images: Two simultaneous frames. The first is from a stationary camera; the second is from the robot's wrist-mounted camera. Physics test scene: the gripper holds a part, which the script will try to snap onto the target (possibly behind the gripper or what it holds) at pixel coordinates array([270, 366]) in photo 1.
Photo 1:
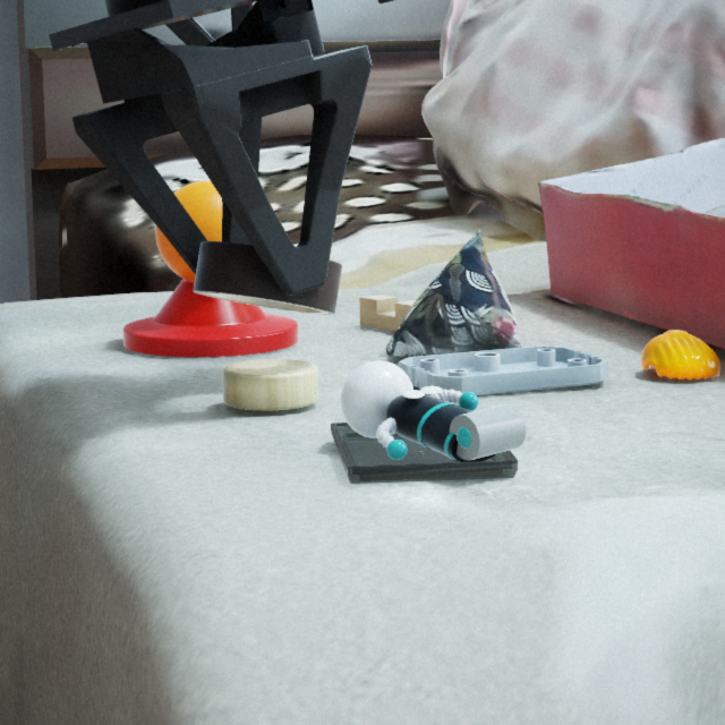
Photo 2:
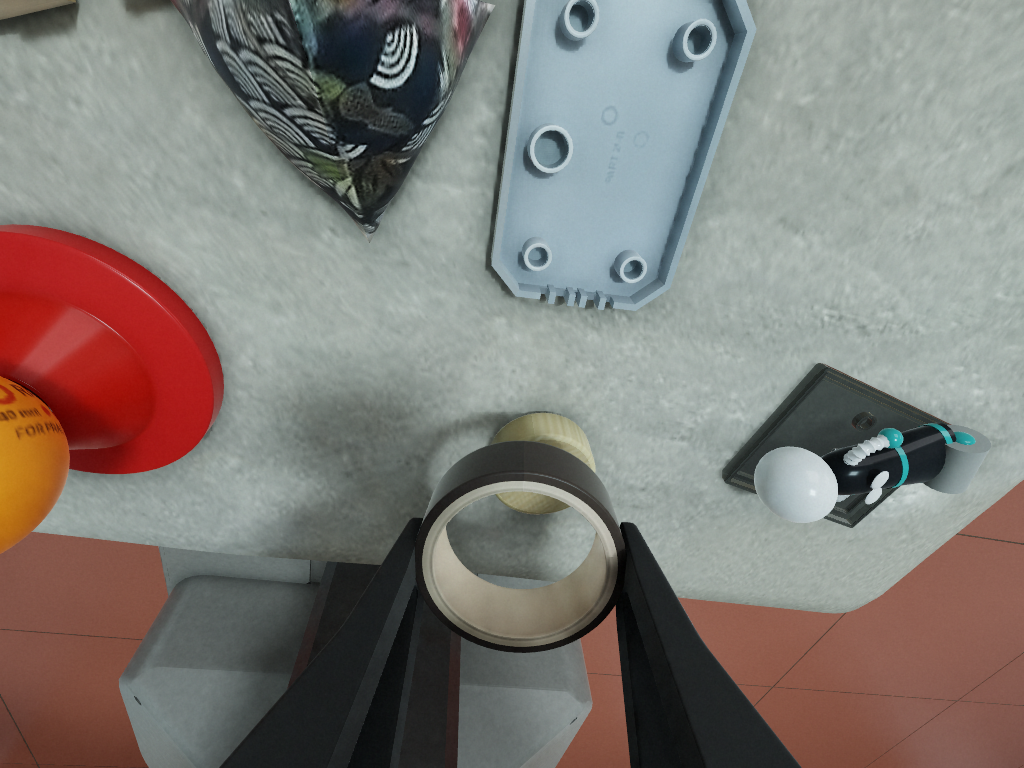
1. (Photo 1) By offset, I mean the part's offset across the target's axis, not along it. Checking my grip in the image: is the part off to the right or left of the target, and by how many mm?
Left, 1.6 mm

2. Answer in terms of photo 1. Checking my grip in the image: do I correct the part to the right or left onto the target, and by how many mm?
Right, 1.6 mm

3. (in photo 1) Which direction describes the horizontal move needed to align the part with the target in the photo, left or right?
Right

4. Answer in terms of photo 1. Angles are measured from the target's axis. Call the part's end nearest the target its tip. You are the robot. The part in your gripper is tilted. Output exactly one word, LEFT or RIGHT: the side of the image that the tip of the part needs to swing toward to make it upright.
RIGHT

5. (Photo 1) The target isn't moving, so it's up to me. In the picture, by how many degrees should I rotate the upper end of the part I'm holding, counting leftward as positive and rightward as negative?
10°

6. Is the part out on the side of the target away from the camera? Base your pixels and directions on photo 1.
Yes

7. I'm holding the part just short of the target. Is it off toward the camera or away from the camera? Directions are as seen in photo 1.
It's off away from the camera.

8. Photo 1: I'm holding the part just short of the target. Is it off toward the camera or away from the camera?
It's off away from the camera.

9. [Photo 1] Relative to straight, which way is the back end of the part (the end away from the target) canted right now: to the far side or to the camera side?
Far side

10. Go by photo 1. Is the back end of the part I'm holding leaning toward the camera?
No.

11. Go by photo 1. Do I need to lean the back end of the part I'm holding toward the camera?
Yes.
